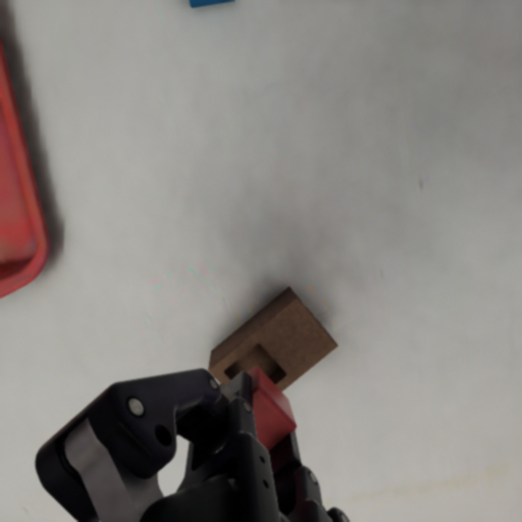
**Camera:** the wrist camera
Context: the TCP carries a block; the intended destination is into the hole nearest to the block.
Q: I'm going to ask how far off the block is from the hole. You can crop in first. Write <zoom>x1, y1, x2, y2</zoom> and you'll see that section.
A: <zoom>170, 290, 310, 430</zoom>
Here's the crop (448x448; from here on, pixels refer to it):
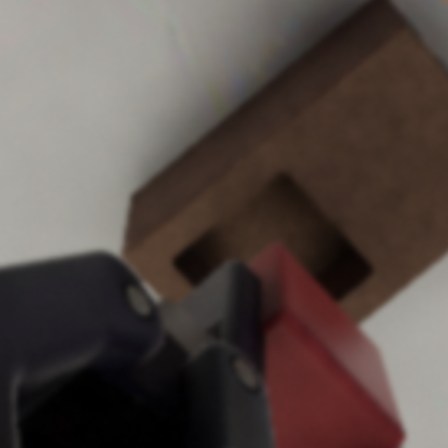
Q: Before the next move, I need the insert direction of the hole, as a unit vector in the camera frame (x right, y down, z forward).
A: [-0.08, -0.15, 0.98]
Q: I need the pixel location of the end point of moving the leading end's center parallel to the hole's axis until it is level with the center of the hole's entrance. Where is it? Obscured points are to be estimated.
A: x=262, y=280
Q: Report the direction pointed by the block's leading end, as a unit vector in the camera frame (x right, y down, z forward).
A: [-0.06, -0.06, 1.00]
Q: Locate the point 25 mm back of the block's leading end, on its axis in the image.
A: x=276, y=423
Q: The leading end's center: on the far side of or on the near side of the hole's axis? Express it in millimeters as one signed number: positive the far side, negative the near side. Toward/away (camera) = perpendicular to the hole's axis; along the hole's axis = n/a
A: 2.7
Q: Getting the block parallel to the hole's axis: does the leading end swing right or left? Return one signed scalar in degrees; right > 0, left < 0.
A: -1
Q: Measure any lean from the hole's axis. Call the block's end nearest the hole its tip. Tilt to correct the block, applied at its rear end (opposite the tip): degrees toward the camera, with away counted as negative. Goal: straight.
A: -5°
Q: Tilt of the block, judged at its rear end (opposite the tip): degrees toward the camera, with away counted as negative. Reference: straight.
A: 5°
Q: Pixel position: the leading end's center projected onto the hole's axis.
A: x=282, y=331
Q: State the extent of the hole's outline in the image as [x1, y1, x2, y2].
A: [169, 168, 376, 361]
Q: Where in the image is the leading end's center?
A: x=270, y=347
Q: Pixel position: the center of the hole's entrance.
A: x=273, y=266
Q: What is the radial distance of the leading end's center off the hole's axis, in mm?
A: 3.7 mm
